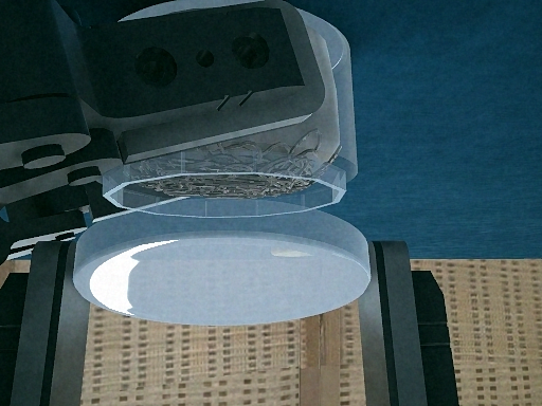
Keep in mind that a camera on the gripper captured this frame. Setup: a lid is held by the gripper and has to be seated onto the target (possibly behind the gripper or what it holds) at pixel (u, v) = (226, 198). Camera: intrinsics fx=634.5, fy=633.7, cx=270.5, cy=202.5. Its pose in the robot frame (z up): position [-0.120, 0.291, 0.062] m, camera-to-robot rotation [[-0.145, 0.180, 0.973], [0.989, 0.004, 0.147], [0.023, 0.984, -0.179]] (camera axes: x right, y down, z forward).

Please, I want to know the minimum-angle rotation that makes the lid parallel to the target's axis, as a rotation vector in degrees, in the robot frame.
[-2, 14, 0]
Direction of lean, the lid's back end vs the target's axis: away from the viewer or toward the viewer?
Toward
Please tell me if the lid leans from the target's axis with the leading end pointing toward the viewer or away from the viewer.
Away
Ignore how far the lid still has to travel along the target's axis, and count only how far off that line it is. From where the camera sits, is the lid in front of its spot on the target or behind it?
in front
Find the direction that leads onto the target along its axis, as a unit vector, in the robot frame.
[0.00, 0.00, -1.00]
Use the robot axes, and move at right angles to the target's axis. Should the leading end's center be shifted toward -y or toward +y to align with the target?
+y
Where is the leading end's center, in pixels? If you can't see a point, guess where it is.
[224, 258]
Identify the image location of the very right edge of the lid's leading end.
[365, 257]
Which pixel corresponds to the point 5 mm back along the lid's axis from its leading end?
[224, 281]
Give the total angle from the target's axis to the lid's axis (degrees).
14°
